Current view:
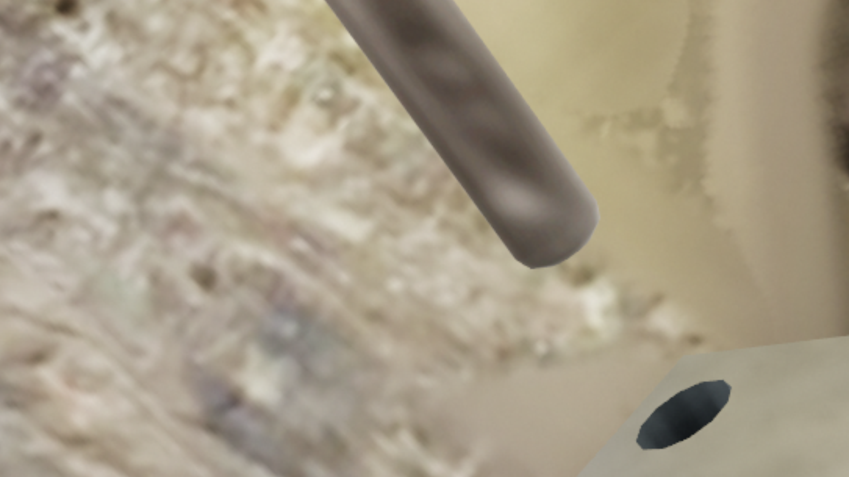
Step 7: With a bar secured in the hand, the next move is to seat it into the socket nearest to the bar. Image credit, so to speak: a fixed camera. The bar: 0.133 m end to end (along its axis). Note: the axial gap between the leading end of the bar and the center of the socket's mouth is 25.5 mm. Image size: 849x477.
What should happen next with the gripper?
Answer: Swing the bar's tail end 2° right and 6° to the near side, pivoting on its leading end. Shift the bar 0.6 mm to the far side. Then push it straight in.

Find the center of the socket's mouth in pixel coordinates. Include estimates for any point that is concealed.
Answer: (683, 414)

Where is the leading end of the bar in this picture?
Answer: (574, 253)

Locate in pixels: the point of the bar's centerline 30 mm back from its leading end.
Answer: (421, 49)

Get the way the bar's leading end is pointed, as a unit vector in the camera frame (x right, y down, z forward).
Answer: [0.59, 0.79, 0.20]

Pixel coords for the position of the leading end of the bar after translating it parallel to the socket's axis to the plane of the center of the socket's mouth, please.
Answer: (685, 415)

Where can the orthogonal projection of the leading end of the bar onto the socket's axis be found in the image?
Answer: (572, 253)
